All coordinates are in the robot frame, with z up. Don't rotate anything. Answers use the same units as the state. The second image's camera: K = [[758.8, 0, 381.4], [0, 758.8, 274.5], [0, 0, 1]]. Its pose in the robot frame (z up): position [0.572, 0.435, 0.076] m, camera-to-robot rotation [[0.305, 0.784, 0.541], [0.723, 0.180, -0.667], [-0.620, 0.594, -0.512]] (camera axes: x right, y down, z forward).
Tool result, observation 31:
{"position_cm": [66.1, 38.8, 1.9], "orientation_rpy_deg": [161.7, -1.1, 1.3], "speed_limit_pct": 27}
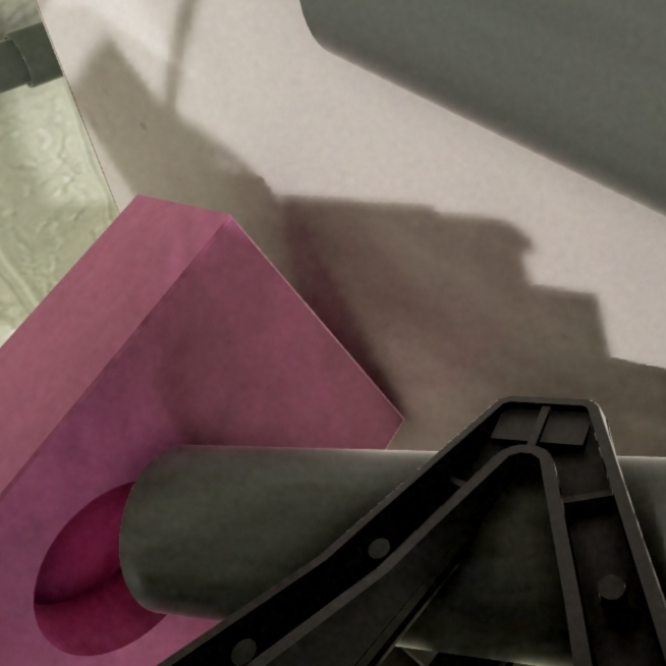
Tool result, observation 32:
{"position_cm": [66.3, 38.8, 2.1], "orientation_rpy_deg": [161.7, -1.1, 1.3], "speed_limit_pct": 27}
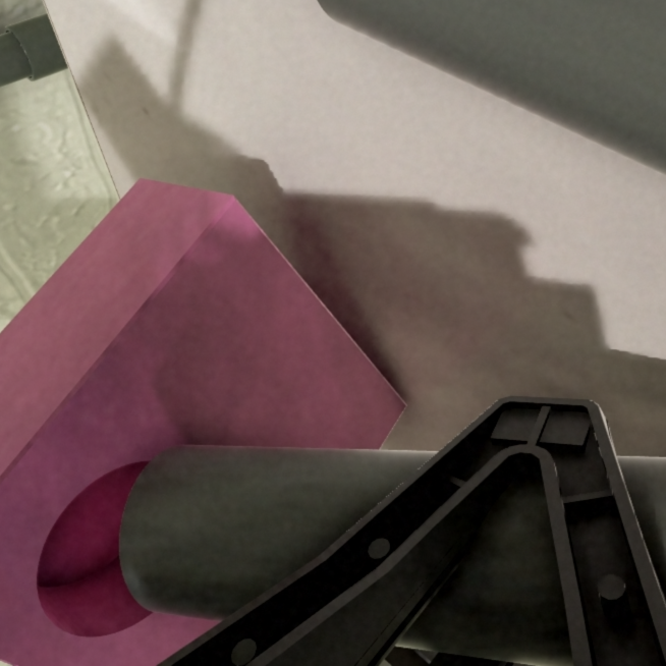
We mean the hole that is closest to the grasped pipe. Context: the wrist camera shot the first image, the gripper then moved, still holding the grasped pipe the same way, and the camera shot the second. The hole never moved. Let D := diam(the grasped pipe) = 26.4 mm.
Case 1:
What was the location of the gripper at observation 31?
[66.1, 38.8, 1.9]
